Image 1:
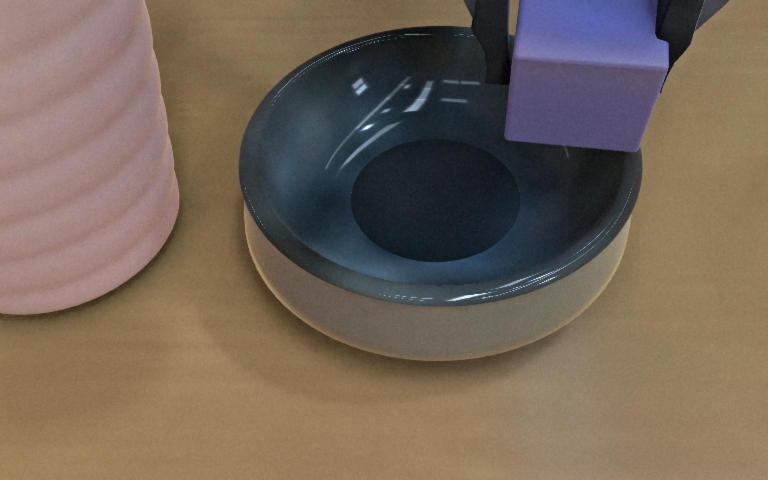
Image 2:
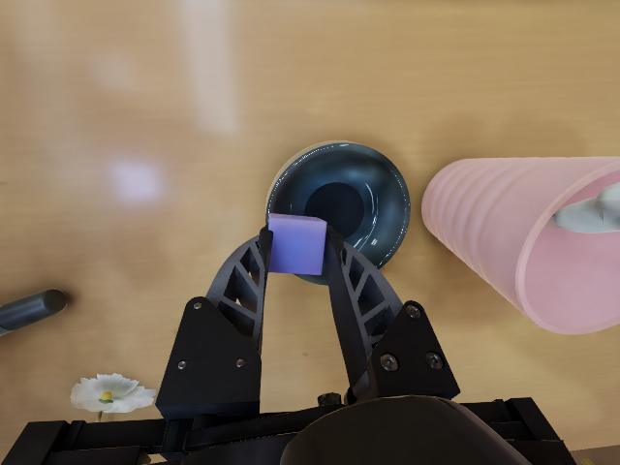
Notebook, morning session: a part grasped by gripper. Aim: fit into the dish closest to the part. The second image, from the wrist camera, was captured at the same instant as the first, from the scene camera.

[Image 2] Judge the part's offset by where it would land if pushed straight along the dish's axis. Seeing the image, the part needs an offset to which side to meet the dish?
The right
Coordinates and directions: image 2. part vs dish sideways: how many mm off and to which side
32.3 mm, left
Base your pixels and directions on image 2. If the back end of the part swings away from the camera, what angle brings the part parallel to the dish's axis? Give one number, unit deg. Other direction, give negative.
9
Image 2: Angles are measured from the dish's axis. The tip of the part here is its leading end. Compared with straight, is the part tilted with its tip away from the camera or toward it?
It's tilted with its tip away from the camera.
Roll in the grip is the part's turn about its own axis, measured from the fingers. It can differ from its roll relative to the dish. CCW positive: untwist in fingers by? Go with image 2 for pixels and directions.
+2°
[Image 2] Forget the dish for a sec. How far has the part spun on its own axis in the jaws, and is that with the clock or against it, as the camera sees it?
2 degrees with the clock
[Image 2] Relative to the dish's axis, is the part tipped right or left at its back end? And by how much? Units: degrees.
Right, 7°
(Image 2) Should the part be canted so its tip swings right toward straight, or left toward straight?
Right
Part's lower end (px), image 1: (573, 98)
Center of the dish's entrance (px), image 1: (437, 139)
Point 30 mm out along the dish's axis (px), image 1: (443, 30)
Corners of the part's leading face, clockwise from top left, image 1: (515, 48), (639, 57), (637, 154), (503, 141)
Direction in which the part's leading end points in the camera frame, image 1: [0.08, 0.49, 0.87]
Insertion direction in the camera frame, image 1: [0.01, 0.65, 0.76]
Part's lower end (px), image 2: (291, 238)
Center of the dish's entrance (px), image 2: (340, 221)
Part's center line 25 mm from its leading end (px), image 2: (295, 245)
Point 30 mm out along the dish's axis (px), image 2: (351, 237)
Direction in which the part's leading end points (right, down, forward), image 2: [-0.15, -0.13, 0.98]
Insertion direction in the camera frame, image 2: [-0.10, -0.33, 0.94]
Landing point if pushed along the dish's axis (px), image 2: (291, 234)
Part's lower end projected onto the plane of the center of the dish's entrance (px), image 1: (568, 121)
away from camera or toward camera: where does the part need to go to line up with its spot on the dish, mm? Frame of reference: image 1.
toward camera, 12.5 mm
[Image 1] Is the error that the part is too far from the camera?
Yes
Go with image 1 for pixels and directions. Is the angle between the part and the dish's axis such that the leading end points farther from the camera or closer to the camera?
Farther
